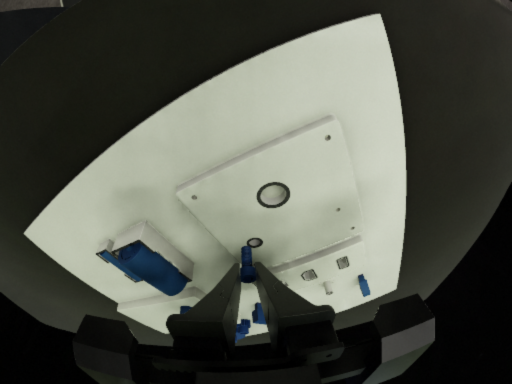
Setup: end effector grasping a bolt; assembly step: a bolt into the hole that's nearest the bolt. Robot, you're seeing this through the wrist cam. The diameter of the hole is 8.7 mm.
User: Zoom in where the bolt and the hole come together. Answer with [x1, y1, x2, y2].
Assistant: [210, 190, 310, 290]
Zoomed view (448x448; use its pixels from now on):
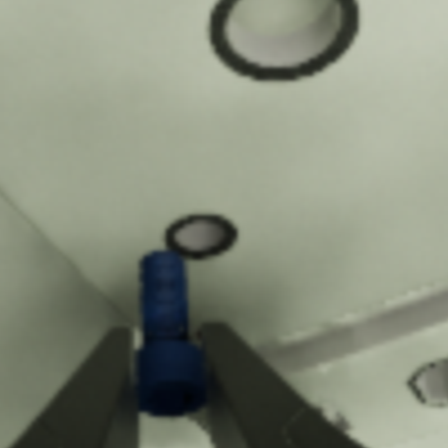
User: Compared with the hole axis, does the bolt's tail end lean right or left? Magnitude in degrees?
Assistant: 0.0°
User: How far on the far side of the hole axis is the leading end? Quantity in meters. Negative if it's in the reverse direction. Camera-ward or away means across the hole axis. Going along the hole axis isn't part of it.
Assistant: 0.006
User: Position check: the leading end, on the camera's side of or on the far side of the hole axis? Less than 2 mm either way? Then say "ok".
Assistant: far side
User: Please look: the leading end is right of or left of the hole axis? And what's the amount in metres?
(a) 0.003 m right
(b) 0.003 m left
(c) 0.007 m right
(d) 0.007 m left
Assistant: d
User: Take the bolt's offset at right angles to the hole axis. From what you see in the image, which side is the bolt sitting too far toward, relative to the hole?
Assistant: The left
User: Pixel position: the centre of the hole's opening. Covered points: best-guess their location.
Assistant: (200, 237)
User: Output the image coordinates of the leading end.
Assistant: (162, 263)
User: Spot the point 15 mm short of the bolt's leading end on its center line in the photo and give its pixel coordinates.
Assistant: (167, 331)
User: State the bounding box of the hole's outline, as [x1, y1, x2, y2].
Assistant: [176, 221, 225, 252]
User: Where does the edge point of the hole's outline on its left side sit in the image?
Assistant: (175, 239)
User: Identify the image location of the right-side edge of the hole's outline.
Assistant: (225, 235)
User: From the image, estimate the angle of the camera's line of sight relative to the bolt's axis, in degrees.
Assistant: 52.1
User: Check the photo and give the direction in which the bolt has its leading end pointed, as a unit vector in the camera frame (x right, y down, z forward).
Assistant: [-0.08, -0.61, 0.79]
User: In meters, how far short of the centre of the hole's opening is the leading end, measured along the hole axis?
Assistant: 0.001 m
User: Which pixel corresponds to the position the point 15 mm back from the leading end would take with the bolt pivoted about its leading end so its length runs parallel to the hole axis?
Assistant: (167, 332)
